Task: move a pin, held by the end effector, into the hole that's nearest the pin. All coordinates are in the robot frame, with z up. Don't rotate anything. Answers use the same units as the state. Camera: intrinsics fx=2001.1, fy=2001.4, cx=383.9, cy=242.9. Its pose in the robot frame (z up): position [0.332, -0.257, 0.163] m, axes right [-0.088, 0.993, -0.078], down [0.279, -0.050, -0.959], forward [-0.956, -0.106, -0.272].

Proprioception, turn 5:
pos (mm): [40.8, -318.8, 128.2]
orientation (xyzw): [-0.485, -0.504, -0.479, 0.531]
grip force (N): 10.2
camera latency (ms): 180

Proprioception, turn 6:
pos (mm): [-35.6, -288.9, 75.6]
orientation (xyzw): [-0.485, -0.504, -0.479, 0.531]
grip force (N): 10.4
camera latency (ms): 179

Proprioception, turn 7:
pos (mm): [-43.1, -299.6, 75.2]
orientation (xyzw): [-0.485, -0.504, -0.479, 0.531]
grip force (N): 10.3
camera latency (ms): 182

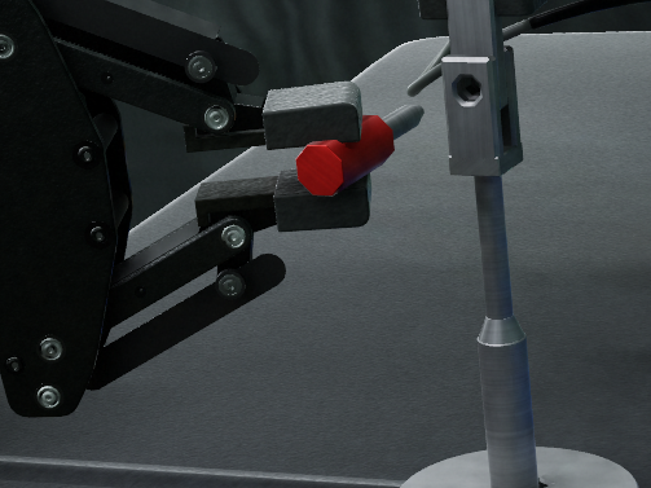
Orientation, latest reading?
[-0.485, -0.504, -0.479, 0.531]
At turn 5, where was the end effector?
[40.8, -318.8, 128.2]
